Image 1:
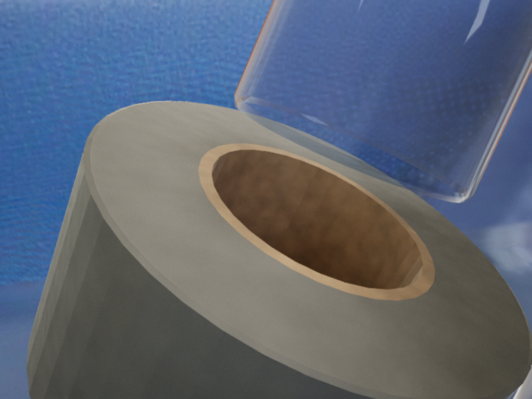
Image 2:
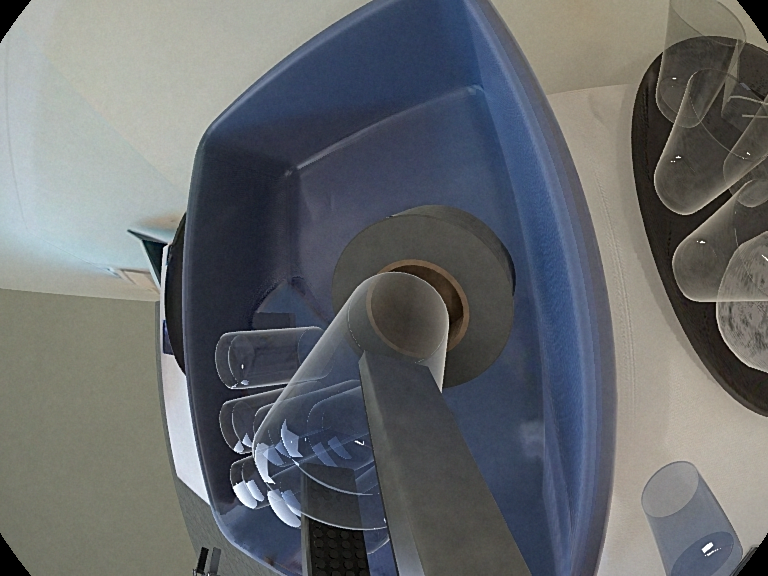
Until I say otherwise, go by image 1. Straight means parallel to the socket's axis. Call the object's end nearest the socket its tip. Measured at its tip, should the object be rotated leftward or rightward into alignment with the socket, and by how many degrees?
Leftward, 5°
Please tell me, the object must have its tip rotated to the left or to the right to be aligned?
To the left.
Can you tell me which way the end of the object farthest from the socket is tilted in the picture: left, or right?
Left
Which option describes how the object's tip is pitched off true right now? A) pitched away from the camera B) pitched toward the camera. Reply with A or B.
B
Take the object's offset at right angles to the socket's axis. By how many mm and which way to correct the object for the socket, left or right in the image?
1 mm right
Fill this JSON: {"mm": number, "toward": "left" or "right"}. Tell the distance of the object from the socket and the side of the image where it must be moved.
{"mm": 1, "toward": "right"}
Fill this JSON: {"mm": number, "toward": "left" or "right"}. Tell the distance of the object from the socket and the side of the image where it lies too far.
{"mm": 1, "toward": "left"}
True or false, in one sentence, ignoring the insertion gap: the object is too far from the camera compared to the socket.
False, it is not too far from the camera.
